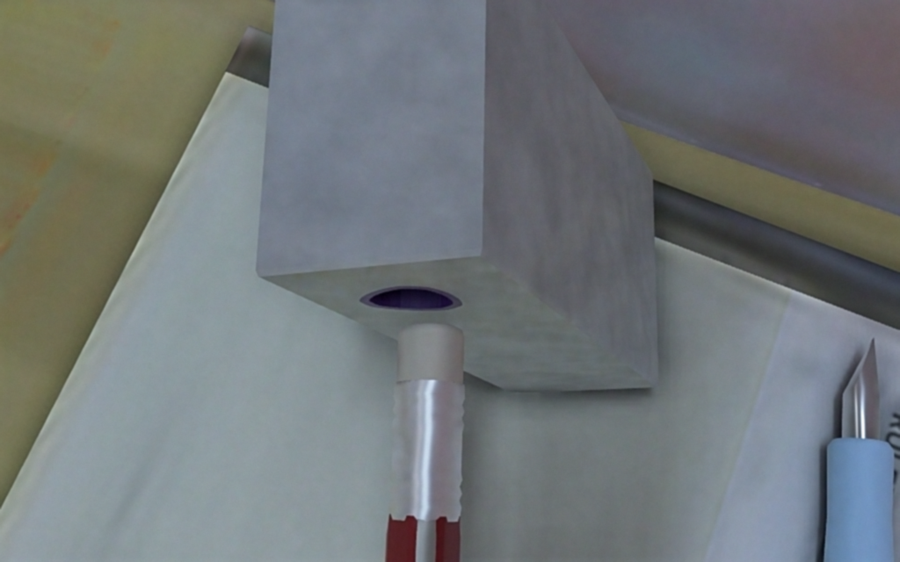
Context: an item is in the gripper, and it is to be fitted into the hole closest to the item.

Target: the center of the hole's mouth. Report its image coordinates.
(411, 299)
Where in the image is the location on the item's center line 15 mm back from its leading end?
(426, 476)
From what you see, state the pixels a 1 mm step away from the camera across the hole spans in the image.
2.4
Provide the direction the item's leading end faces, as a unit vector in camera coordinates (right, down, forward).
[0.03, -0.98, 0.19]
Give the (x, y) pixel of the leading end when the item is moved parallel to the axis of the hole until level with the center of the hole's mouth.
(432, 300)
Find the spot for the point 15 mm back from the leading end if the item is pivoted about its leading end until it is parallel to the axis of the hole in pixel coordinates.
(428, 475)
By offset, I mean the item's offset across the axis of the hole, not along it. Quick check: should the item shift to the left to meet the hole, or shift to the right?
It should shift to the left.
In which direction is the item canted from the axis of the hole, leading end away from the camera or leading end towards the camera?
towards
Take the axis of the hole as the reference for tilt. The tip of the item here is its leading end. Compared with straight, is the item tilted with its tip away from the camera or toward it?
It's tilted with its tip toward the camera.
